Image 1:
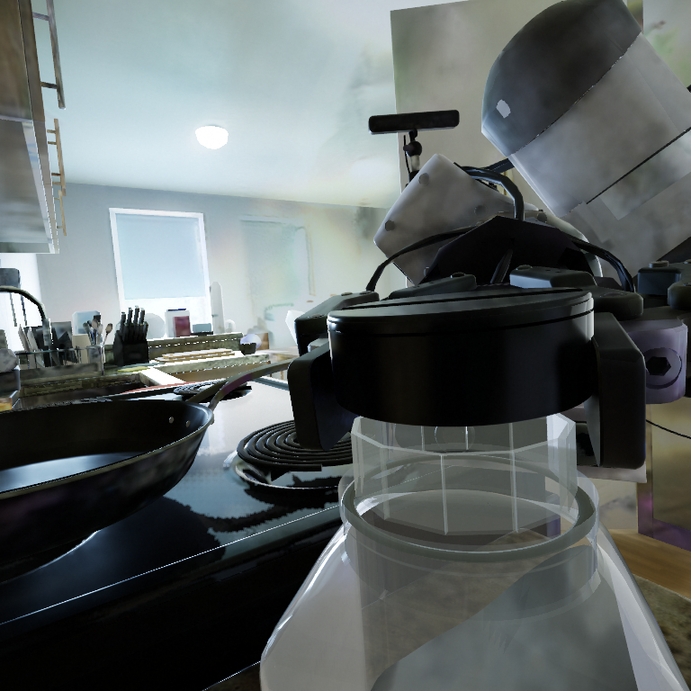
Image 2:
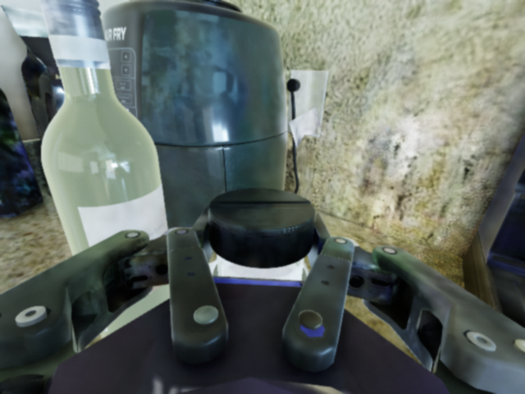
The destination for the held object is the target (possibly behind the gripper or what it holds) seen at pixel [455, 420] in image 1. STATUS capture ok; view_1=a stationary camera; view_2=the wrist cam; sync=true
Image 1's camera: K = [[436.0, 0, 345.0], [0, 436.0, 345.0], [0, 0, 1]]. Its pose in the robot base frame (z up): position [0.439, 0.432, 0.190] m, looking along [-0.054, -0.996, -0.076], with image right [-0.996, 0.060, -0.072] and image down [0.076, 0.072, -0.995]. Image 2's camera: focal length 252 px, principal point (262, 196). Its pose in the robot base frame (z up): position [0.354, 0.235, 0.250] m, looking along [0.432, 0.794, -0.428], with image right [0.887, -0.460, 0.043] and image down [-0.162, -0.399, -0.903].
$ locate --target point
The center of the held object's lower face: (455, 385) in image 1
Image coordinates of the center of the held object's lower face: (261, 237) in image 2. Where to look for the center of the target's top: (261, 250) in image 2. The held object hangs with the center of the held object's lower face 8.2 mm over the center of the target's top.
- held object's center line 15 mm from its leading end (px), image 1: (451, 319)
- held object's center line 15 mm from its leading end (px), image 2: (262, 212)
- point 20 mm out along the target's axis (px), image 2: (262, 219)
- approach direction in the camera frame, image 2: [-0.04, 0.90, 0.43]
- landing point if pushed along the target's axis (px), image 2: (260, 249)
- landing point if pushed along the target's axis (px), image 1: (457, 420)
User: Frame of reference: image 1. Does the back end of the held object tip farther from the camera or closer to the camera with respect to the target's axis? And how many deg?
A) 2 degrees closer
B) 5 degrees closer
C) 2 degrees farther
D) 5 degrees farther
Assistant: B
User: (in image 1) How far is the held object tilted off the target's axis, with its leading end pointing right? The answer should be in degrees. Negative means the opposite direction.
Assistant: 1
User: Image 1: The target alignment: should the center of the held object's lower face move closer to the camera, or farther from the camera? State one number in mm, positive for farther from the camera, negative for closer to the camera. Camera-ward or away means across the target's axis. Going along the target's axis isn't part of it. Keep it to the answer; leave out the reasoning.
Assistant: 0.2
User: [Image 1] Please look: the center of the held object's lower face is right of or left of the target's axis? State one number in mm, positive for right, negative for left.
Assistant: 0.4
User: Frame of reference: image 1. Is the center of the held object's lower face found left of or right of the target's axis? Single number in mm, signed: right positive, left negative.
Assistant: 0.4
